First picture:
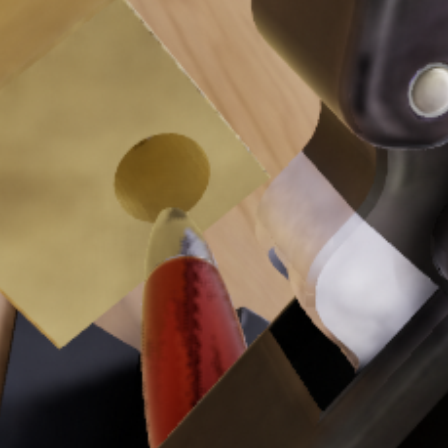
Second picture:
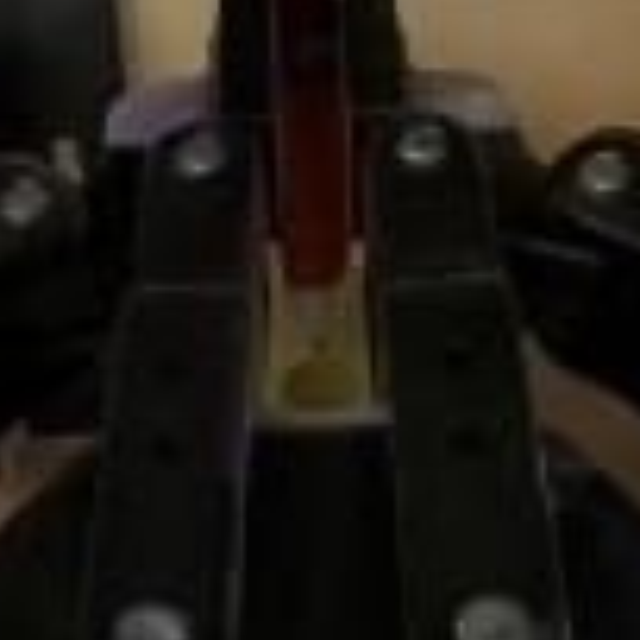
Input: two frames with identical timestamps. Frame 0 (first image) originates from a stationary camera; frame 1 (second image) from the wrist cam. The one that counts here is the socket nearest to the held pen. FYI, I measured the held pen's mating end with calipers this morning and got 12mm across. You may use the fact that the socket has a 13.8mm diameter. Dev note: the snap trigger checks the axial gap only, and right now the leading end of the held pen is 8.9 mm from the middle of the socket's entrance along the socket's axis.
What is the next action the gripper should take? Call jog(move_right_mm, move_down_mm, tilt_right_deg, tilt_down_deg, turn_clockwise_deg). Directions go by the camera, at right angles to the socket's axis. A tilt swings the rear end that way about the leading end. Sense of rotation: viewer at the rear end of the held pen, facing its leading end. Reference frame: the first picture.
jog(1.4, -1.5, 11, -8, 0)
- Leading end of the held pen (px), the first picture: [171, 217]
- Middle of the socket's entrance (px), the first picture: [162, 178]
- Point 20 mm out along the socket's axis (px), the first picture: [204, 241]
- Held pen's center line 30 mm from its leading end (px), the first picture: [196, 363]
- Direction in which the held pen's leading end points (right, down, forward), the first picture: [-0.26, -0.53, 0.81]
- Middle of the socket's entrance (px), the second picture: [321, 391]
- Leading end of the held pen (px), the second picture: [318, 348]
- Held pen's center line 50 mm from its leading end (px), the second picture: [308, 65]
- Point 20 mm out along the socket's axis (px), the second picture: [317, 314]
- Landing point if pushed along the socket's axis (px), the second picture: [320, 381]
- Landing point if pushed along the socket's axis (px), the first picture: [153, 189]
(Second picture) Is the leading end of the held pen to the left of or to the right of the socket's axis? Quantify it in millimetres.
Left, 0.2 mm
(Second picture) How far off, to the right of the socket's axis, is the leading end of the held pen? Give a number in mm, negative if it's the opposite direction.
-0.2
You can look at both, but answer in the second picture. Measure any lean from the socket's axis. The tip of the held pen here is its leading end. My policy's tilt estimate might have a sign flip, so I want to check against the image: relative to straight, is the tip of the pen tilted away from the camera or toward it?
The tip is tilted toward the camera.
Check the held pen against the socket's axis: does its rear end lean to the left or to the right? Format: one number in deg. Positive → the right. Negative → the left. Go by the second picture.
1
